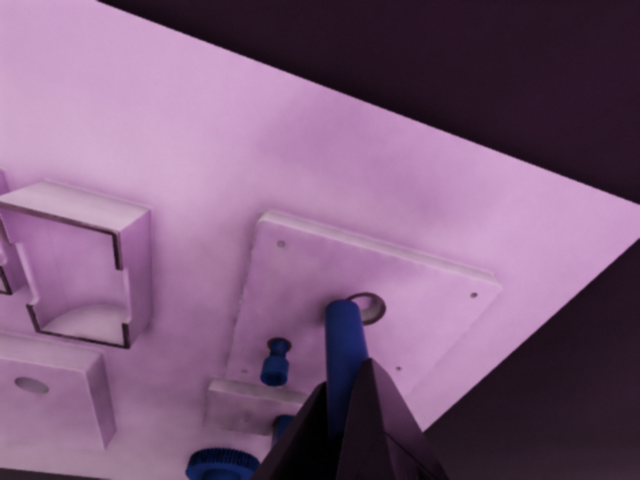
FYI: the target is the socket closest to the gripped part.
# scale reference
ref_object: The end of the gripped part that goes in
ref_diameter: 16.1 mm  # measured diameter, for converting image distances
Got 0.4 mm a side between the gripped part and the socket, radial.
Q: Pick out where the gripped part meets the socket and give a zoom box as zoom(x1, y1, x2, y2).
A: zoom(230, 240, 430, 440)
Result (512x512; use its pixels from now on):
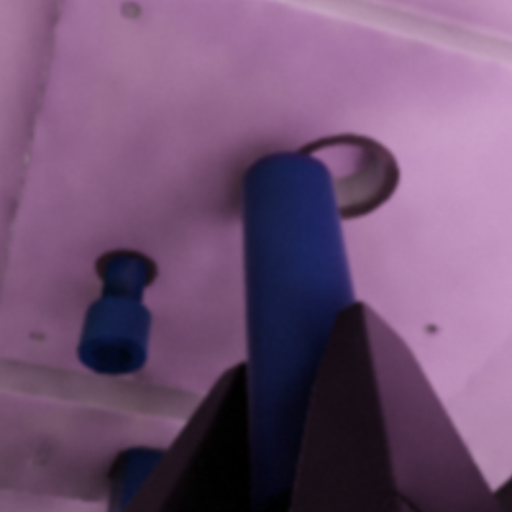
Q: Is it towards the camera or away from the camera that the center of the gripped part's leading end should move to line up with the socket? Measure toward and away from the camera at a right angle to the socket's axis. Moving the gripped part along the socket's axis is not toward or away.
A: away
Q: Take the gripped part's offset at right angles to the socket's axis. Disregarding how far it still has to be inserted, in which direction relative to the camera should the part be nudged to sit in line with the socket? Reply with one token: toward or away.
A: away
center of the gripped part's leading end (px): [286, 183]
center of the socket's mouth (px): [339, 178]
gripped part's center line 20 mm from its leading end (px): [297, 284]
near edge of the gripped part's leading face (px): [280, 149]
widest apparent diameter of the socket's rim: 93 px
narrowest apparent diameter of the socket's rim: 66 px
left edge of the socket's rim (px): [293, 184]
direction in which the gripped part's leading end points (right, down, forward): [-0.01, -0.51, 0.86]
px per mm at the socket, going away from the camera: 3.8
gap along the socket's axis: 5.5 mm
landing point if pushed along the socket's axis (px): [284, 160]
